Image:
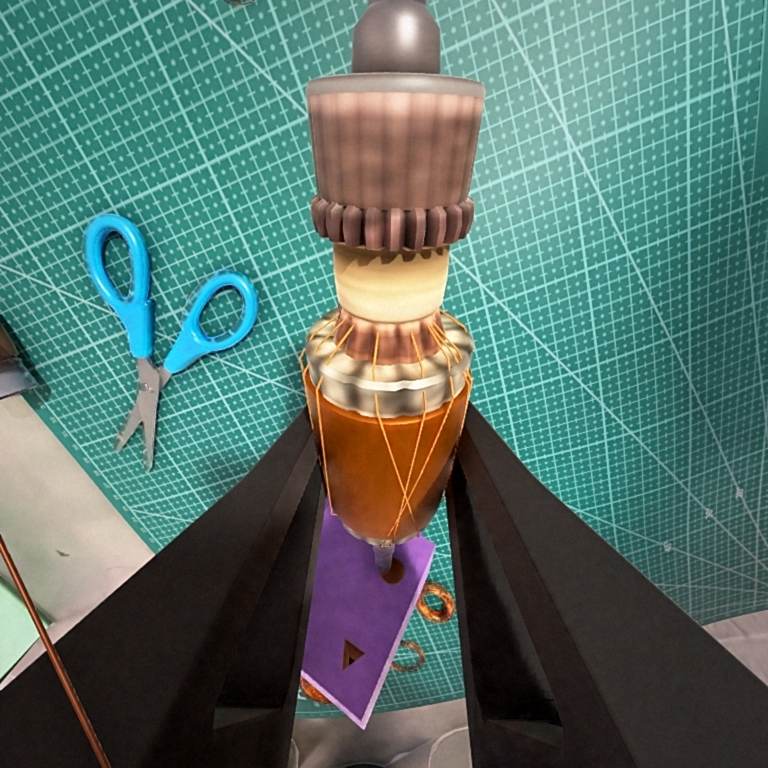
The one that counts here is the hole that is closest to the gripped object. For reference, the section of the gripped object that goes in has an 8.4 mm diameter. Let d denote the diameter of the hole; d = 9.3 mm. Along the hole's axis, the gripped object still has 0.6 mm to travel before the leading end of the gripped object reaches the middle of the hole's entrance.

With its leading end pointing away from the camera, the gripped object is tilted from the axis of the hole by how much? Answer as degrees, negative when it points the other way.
1
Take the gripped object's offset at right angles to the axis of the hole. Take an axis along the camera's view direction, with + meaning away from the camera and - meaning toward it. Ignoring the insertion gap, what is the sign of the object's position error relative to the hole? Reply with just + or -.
+
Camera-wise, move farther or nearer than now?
Nearer
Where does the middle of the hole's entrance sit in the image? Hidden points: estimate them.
(392, 570)
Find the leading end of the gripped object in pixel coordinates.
(383, 564)
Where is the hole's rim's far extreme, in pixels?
(392, 558)
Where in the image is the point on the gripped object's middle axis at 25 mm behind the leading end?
(384, 537)
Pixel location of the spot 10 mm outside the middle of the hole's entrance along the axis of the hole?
(393, 560)
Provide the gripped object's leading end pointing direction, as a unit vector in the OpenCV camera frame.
[-0.01, 0.77, 0.64]
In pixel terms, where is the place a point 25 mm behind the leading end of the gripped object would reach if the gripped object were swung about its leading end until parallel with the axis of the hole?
(384, 535)
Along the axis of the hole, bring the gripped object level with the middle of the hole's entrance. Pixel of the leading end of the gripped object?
(383, 565)
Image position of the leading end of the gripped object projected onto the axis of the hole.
(392, 569)
